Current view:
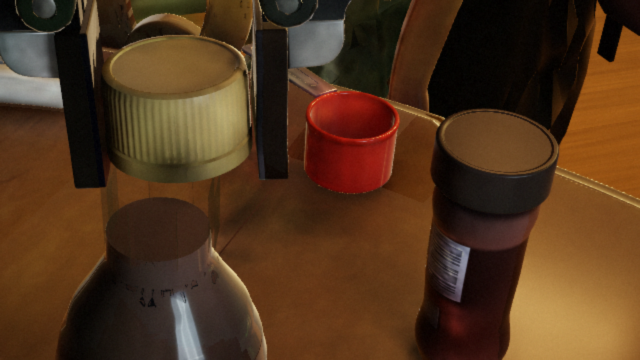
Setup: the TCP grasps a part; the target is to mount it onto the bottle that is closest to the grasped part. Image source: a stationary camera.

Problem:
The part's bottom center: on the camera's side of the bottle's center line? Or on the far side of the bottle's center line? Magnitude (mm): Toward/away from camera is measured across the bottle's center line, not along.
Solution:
1.7 mm to the far side
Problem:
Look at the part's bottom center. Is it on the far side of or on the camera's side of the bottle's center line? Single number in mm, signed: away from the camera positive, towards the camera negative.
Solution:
1.7
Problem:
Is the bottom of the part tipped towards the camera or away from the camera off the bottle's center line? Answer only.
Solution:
towards
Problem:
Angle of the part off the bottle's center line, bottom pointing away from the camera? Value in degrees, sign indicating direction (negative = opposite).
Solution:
-4
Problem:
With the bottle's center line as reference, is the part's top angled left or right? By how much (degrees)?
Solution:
3° left
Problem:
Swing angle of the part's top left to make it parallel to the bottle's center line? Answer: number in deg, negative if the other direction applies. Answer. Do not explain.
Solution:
-3
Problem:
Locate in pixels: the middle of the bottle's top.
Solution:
(160, 179)
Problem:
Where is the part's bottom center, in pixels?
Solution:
(180, 144)
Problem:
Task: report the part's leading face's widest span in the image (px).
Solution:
146
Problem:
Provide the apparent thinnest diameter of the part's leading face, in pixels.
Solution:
73
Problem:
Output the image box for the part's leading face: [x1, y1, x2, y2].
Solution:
[107, 109, 252, 183]
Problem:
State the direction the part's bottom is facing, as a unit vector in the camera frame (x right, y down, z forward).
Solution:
[-0.01, 0.85, 0.53]
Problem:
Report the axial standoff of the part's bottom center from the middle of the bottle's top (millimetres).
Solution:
8.3
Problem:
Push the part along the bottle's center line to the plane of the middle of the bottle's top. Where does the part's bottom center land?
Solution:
(180, 174)
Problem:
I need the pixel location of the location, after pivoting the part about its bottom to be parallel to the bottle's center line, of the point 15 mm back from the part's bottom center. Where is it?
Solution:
(179, 88)
